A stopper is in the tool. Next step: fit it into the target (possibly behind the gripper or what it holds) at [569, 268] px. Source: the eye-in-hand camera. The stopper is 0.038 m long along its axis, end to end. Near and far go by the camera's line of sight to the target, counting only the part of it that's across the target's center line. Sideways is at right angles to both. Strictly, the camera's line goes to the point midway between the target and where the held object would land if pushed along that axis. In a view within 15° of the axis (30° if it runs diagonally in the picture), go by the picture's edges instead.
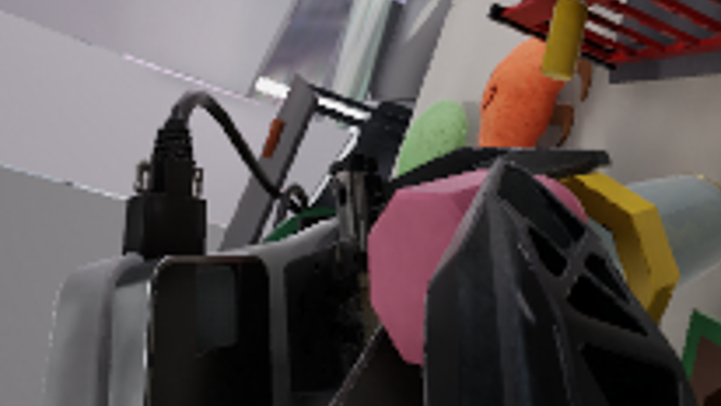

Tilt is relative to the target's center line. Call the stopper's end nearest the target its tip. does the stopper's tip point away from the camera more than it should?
no
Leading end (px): [550, 225]
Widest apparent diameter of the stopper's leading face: 102 px
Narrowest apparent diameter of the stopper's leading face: 77 px
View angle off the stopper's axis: 35.2°
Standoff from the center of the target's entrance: 5.5 mm
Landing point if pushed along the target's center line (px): [563, 222]
